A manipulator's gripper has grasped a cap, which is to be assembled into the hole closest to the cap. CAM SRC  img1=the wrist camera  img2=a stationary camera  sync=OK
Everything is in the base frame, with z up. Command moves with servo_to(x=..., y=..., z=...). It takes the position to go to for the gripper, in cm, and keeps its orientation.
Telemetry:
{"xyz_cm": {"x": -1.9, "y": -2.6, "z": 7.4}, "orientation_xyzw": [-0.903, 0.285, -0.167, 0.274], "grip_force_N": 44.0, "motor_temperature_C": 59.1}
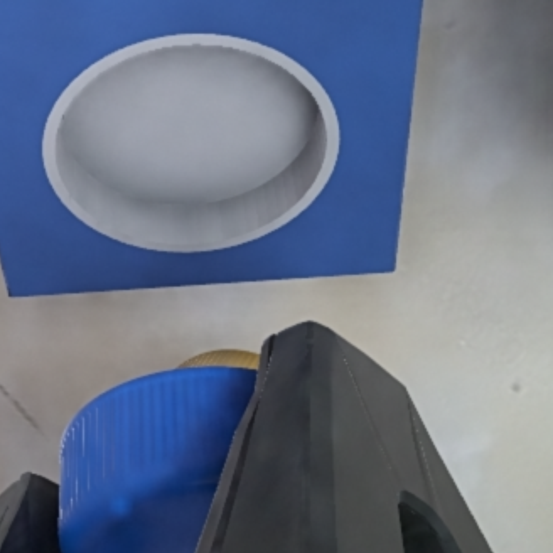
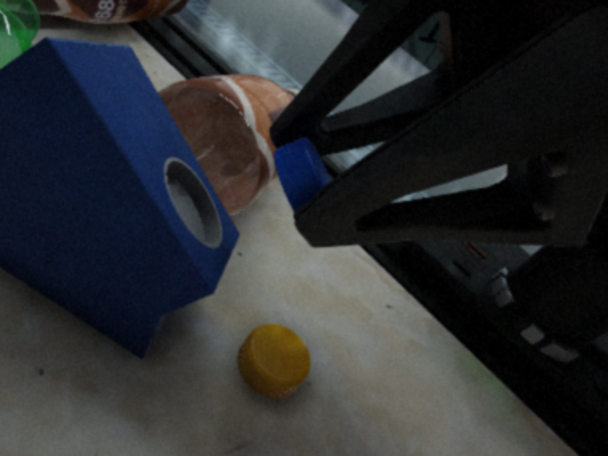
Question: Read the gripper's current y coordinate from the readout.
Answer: -2.6

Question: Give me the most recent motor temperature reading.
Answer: 59.1 C
